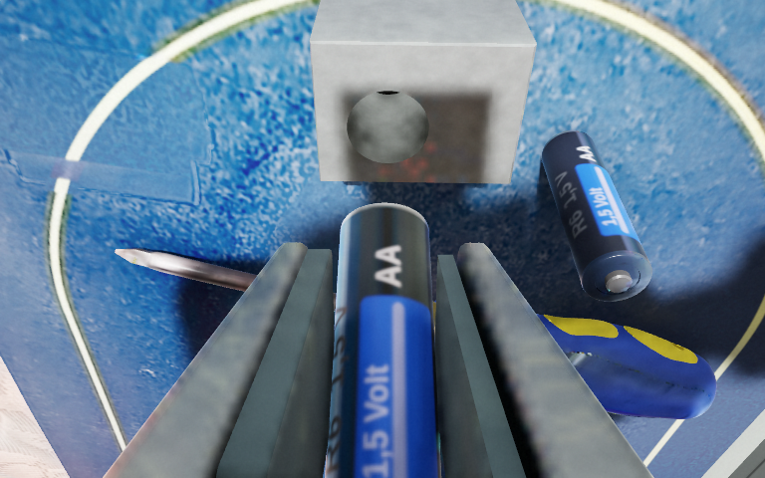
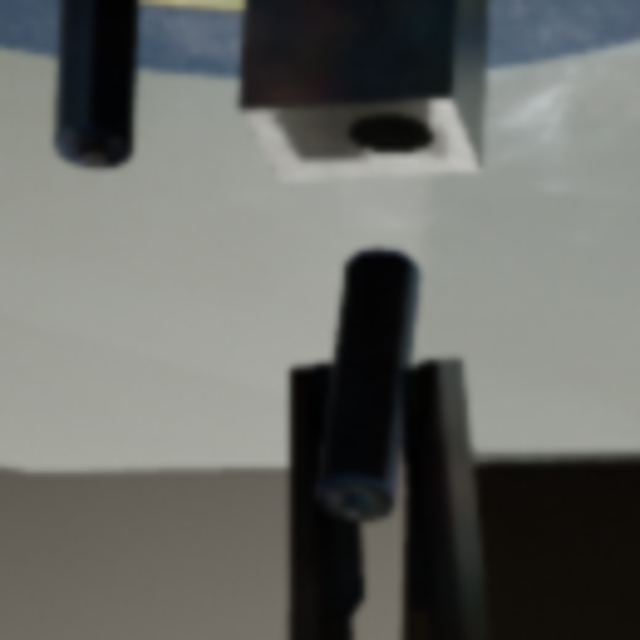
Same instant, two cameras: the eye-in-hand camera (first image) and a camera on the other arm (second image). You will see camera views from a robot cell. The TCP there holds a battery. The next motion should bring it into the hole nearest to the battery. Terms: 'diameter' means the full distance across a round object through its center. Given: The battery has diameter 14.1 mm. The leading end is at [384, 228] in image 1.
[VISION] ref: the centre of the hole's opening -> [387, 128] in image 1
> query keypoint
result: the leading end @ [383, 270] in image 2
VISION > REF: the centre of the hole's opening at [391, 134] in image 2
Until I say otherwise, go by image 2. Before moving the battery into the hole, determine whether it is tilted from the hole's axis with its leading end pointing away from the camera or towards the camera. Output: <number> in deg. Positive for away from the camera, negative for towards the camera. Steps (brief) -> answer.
If it were straight, the battery would be seen about 67° from end-on
It's seen about 54° from end-on
Its rear end leans 67 - 54 = 13° towards the camera, so its leading end points away from the camera
So: 13
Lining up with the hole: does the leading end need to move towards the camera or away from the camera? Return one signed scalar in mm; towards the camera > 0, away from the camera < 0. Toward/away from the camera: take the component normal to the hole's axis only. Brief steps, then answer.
Image 2: leading end at [383, 270], hole at [391, 134]
Image 1: leading end at [384, 228], hole at [387, 128]
Let g be the gap along the axis, d the offset away from image 2's camera, and s the offset to the right in image 2
s ≈ -0.2 mm
In image 2 it looks 23.4 mm out along the axis: 0.9 g + 0.44 d = 23.4
In image 1 it looks 15.6 mm out along the axis: 0.5 g - 0.84 d - 0.22 s = 15.6
Solving: g = 27.2 mm, d = -2.4 mm
So: -2.4
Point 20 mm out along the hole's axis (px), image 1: [387, 189]
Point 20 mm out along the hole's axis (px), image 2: [386, 238]
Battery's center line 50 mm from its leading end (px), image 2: [354, 507]
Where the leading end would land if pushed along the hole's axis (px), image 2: [390, 128]
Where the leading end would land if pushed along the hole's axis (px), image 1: [385, 139]
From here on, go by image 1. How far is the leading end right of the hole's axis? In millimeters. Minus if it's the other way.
-0.4
